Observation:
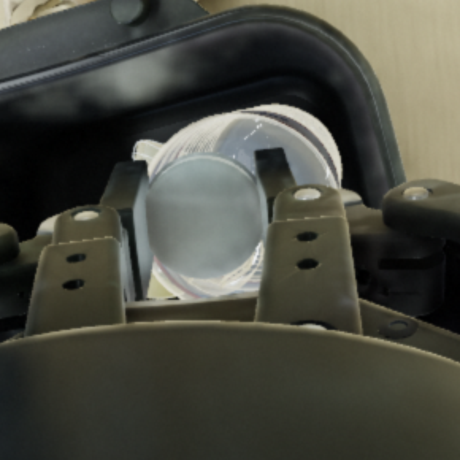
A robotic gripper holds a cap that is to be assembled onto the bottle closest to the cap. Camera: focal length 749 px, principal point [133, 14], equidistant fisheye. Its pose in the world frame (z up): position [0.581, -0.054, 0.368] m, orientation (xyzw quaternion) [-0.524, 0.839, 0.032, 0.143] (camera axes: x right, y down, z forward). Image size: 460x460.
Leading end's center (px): [204, 213]
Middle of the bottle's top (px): [210, 247]
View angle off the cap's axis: 7°
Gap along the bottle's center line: 9.7 mm
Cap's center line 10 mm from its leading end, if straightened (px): [196, 221]
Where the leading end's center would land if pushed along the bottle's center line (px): [211, 207]

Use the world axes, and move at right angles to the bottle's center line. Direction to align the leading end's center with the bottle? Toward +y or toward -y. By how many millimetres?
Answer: +y, 4.7 mm

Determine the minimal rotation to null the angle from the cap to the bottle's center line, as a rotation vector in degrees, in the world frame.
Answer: [-9, 1, 0]

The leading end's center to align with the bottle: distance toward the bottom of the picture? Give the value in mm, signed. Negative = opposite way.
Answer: +10.3

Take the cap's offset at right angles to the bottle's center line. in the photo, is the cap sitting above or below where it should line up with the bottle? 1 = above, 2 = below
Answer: 1

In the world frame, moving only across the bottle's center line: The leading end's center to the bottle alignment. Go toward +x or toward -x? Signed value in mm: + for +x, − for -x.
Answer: -9.2

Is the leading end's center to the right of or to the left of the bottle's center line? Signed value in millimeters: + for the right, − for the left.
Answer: +0.3

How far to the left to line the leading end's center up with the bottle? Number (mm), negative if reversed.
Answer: +0.3

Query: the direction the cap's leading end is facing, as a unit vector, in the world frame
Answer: [0.02, 0.16, -0.99]

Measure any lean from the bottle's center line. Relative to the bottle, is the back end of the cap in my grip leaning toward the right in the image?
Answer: Yes

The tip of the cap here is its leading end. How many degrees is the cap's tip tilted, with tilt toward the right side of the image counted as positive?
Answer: -9°
